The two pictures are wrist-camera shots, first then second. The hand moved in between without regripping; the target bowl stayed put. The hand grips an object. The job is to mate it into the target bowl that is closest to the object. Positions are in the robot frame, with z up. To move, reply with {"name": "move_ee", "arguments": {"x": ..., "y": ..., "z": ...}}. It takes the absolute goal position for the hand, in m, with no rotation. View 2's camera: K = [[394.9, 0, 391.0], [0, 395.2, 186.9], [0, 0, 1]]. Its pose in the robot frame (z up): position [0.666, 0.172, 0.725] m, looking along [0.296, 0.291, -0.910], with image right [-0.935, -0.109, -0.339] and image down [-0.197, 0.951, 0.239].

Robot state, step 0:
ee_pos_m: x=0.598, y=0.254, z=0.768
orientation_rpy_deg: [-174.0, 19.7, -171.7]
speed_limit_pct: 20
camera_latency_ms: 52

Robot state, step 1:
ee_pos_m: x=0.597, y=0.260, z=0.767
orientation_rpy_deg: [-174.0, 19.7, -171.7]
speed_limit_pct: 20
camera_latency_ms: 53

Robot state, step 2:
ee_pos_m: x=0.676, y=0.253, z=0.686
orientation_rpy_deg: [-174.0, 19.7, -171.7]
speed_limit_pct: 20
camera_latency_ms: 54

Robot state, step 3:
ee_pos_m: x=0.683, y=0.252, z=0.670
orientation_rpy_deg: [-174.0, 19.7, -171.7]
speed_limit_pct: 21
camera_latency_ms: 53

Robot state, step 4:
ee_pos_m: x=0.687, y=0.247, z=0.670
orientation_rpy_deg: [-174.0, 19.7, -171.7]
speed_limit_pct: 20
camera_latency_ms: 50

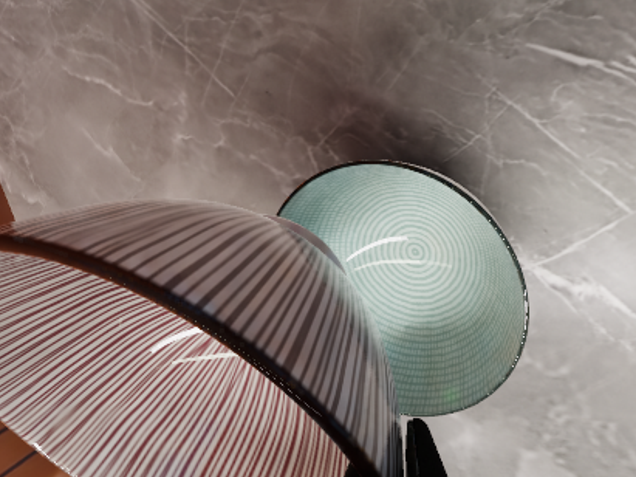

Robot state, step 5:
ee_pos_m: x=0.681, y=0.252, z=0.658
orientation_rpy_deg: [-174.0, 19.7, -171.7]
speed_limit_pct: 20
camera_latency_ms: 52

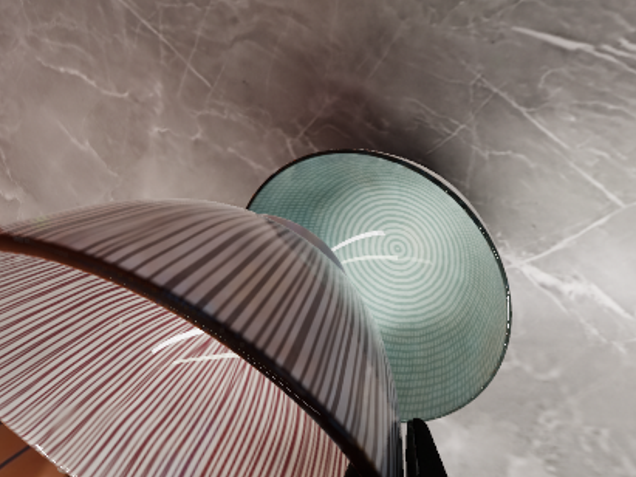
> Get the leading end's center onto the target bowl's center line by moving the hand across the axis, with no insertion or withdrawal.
{"name": "move_ee", "arguments": {"x": 0.660, "y": 0.265, "z": 0.658}}
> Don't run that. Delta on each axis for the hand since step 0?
x=0.083, y=-0.002, z=-0.110
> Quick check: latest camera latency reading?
52 ms
